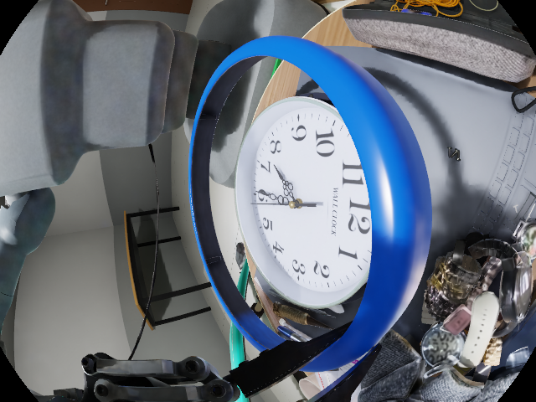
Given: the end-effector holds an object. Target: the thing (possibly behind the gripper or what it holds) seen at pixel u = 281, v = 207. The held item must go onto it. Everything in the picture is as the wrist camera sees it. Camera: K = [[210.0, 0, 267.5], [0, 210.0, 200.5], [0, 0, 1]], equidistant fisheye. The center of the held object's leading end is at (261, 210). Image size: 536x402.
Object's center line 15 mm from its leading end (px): (244, 213)
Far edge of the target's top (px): (236, 216)
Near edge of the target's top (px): (381, 189)
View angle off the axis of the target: 52.5 degrees
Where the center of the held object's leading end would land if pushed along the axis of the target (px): (301, 202)
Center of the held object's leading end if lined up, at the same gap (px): (243, 214)

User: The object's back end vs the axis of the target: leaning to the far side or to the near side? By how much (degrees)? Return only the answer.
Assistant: 0.1 degrees to the near side

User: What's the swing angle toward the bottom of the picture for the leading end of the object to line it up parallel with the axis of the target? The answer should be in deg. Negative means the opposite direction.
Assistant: 0.0

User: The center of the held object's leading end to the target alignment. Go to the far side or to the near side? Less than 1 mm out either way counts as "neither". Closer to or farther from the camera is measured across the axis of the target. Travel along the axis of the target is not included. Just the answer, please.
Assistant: Far side

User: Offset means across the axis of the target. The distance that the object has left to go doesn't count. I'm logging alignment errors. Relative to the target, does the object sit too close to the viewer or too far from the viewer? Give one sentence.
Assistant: It sits too close to the viewer.
